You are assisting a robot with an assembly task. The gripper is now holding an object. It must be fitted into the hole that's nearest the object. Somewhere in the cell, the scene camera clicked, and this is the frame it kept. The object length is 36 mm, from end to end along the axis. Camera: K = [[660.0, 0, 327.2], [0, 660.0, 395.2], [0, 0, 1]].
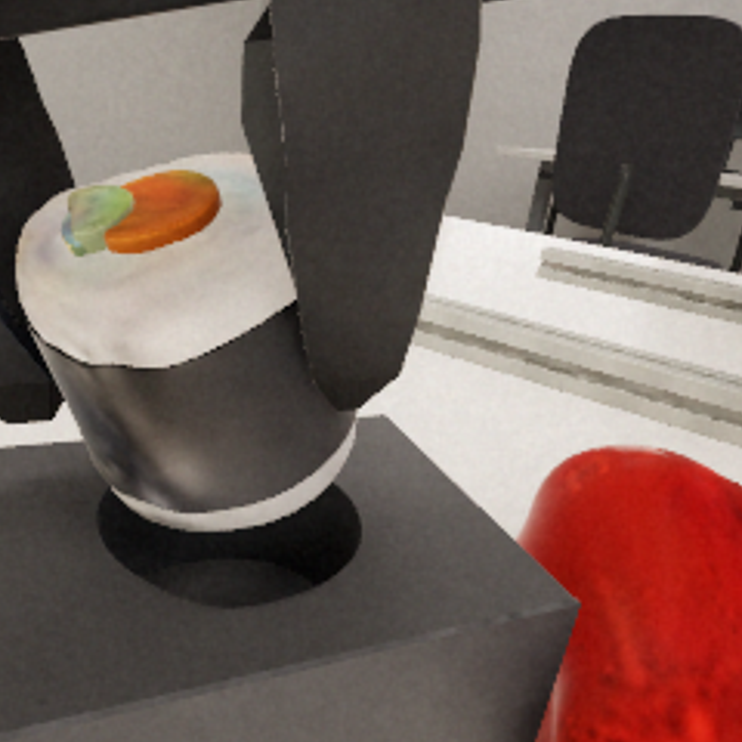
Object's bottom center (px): (232, 440)
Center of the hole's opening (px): (229, 513)
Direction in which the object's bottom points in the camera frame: [0.15, 0.75, 0.65]
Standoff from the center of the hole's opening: 12.3 mm
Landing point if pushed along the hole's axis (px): (228, 515)

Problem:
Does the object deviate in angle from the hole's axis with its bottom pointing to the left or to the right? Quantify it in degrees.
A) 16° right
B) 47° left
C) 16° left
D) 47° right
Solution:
A

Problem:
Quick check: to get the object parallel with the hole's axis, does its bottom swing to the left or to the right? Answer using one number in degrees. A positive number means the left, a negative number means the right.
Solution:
16

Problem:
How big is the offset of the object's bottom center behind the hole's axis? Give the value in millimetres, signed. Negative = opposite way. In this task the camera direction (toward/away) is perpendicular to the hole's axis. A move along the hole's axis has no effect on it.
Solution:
-0.5

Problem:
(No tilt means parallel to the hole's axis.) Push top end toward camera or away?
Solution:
away

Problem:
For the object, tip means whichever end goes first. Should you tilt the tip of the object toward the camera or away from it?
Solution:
toward

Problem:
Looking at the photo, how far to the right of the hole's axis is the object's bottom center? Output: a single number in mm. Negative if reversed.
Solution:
-0.1
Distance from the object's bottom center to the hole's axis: 0.5 mm
